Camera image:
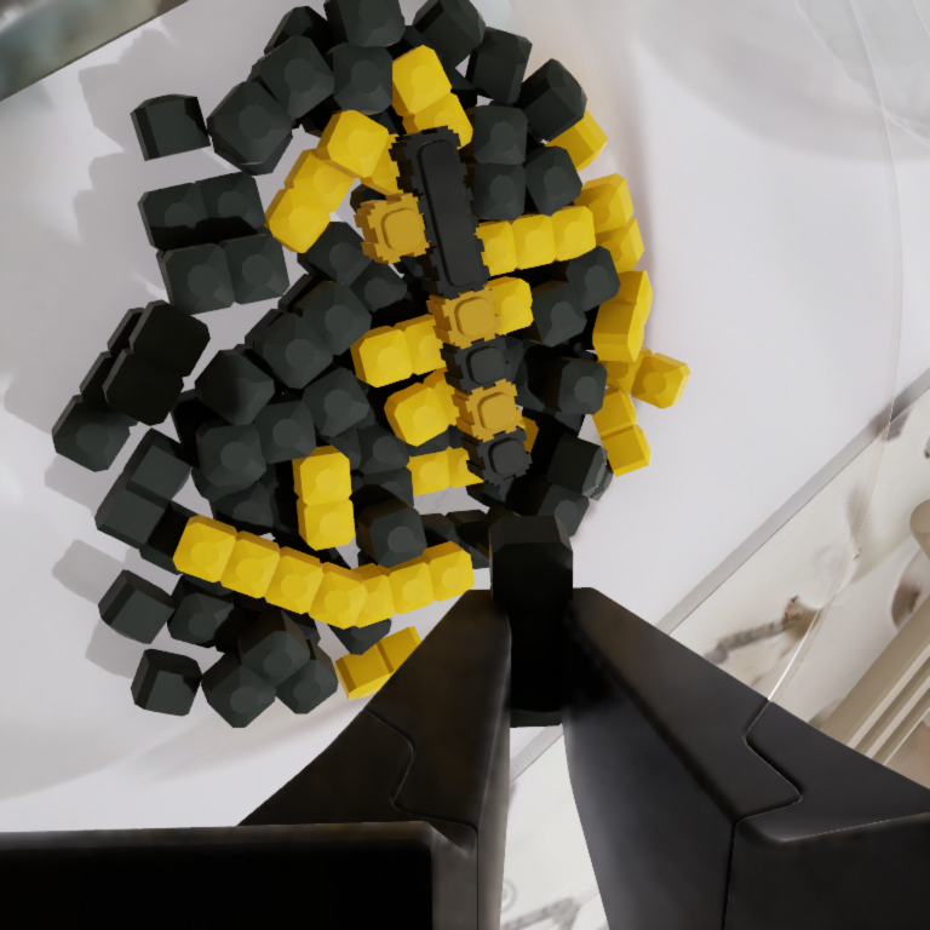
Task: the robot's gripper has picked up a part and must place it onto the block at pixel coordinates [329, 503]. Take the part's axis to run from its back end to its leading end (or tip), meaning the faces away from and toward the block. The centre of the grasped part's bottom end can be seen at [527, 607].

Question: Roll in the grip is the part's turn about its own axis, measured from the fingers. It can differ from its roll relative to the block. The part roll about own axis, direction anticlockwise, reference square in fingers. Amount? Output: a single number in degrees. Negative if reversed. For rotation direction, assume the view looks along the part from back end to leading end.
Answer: 1.3
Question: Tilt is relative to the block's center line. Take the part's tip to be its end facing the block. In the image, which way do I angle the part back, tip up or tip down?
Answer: Tip down
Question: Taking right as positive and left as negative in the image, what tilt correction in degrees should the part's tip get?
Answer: -21.3°
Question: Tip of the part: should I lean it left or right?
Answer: Left.
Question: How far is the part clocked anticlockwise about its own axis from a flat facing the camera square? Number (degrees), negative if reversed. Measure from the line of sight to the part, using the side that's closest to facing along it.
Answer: -8.3
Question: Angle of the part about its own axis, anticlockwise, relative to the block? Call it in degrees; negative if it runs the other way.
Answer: 0.2
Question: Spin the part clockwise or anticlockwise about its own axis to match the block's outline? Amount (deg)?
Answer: Clockwise, 0.2°
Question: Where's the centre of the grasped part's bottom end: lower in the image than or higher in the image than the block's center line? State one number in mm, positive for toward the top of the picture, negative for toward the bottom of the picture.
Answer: -1.5
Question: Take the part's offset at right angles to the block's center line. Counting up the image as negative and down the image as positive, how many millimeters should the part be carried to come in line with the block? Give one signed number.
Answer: -1.5 mm
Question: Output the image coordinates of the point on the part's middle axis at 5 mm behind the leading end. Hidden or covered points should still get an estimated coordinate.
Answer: [531, 631]
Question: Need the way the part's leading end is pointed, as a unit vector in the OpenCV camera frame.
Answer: [-0.03, -0.38, 0.92]
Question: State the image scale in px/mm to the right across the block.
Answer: 6.6
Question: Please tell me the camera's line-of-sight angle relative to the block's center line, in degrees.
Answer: 22.5°
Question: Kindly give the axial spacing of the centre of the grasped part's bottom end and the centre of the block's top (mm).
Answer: 43.7 mm
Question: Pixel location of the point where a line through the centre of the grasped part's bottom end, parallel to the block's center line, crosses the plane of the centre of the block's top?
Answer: [398, 504]
